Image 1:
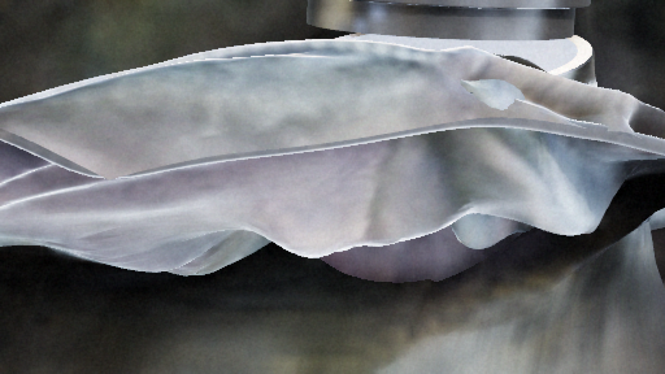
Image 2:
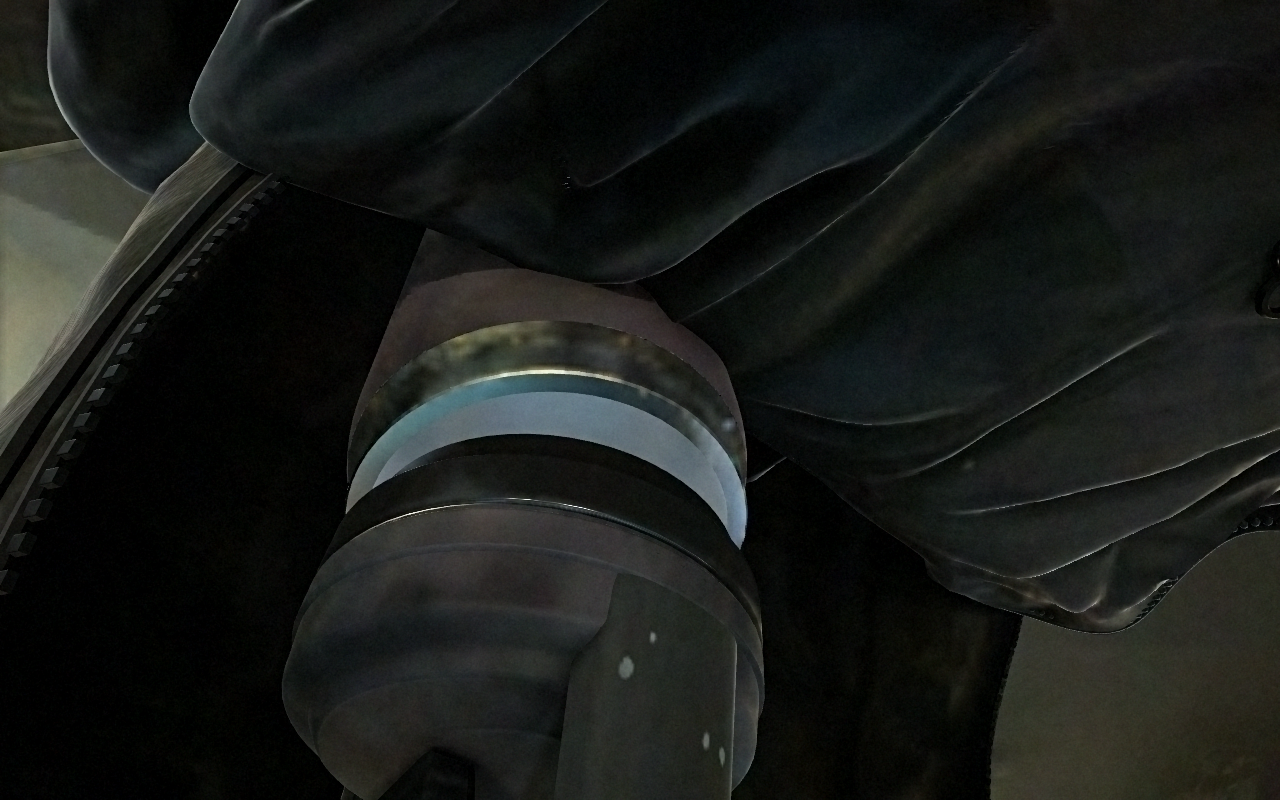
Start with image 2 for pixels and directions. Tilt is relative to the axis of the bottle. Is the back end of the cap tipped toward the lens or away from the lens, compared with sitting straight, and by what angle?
Away from the lens, 6°
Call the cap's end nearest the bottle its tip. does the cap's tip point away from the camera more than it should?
no
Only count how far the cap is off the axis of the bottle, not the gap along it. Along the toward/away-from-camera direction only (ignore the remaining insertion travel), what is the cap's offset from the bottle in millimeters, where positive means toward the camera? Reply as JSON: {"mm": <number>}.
{"mm": -0.8}
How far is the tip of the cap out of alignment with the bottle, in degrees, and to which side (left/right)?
8 degrees, right
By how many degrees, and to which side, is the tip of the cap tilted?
8° to the right
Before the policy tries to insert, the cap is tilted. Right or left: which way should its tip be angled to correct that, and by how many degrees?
Left, 8 degrees
